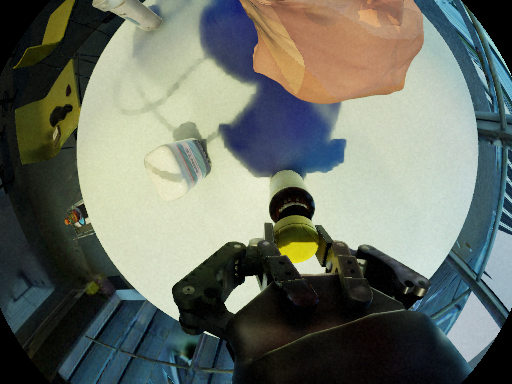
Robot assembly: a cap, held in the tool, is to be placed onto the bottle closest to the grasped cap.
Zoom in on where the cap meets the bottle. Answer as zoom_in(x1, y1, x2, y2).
zoom_in(240, 170, 340, 270)
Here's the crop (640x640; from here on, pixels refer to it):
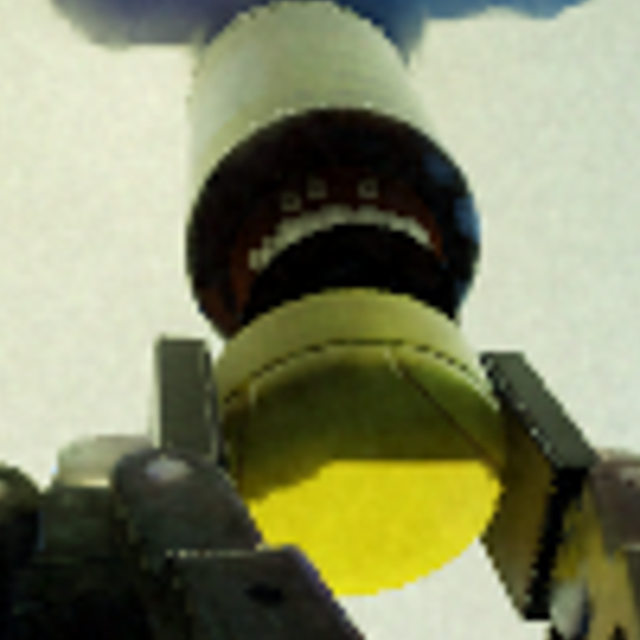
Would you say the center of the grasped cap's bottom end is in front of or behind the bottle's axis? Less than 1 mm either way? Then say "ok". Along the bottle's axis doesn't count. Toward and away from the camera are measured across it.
behind
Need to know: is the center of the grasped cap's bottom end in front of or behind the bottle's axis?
behind
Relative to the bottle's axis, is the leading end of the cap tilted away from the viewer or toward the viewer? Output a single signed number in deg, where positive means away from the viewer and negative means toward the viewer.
-7
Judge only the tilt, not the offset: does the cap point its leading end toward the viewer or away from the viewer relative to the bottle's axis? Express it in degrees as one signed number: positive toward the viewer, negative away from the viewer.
7
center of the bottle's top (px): (351, 324)
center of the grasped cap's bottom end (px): (342, 411)
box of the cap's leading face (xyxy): [197, 290, 484, 517]
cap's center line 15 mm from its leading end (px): (355, 485)
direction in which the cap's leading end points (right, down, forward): [0.05, -0.44, 0.90]
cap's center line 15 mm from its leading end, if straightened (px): (354, 475)
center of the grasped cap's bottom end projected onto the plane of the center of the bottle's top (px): (331, 351)
